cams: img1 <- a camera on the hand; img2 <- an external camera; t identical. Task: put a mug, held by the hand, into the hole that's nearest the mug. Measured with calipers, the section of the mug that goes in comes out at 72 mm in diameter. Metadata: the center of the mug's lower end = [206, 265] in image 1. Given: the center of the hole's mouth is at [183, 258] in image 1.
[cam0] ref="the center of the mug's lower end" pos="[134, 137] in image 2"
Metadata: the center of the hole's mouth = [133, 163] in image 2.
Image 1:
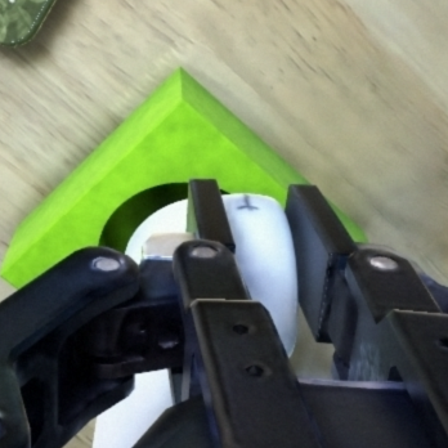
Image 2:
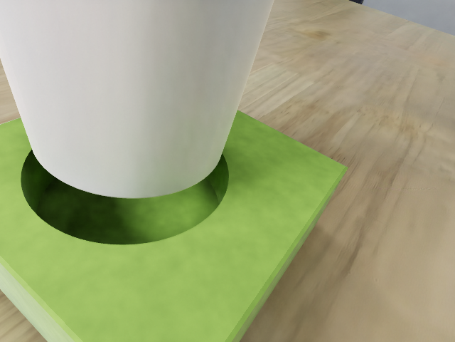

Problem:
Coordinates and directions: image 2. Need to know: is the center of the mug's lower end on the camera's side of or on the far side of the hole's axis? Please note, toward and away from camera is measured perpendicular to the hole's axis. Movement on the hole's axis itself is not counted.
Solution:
Far side
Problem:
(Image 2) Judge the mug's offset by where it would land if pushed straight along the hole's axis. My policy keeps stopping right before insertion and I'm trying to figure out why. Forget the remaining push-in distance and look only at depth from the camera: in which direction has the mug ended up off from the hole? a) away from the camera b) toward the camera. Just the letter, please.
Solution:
a
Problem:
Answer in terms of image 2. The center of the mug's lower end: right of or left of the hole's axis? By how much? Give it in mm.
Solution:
0.5 mm right
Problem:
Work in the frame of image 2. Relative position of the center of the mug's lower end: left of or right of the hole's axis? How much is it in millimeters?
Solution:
0.5 mm right
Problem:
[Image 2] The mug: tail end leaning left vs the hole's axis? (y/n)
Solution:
No
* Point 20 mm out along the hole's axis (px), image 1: [184, 288]
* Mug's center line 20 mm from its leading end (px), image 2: [135, 90]
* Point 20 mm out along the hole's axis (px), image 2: [132, 118]
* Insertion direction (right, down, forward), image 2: [-0.18, 0.74, 0.65]
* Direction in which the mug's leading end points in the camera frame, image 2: [-0.21, 0.75, 0.62]
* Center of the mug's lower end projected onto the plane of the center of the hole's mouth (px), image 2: [134, 147]
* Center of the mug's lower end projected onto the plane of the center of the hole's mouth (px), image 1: [205, 258]
